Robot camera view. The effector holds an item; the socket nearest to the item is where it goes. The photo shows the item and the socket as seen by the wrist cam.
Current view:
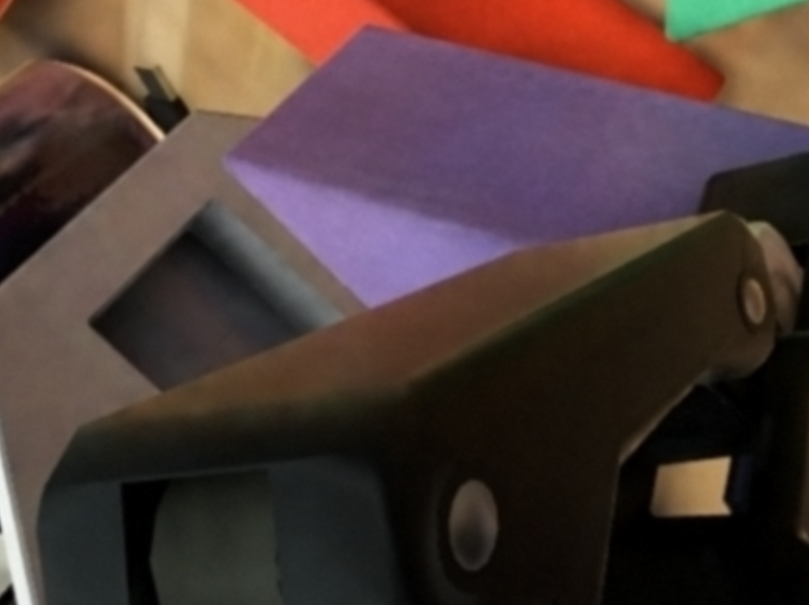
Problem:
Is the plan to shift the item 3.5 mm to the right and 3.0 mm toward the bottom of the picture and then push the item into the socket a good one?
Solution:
Not yet. That move goes the wrong way. Tilt the item's rear end 9° to the left and 7° toward the bottom of the picture, pivoting on its leading end. Move the item 3.5 mm to the left and 3.0 mm toward the bottom of the picture. Then push it straight in.
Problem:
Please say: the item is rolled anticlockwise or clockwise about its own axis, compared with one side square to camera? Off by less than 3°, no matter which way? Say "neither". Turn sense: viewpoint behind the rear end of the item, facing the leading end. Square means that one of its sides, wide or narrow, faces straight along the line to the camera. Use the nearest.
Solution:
anticlockwise
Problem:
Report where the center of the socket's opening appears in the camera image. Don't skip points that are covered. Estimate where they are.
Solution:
(269, 364)
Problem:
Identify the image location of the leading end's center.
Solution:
(452, 246)
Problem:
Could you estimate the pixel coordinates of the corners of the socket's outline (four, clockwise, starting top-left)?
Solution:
(83, 322), (213, 196), (435, 401), (330, 546)
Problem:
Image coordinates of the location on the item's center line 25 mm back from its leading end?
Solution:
(537, 192)
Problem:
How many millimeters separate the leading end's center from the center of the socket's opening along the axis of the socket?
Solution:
108.4 mm
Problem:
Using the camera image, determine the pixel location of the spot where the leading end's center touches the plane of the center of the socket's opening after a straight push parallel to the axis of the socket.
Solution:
(286, 352)
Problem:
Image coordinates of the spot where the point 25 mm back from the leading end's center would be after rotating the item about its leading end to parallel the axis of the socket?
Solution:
(514, 208)
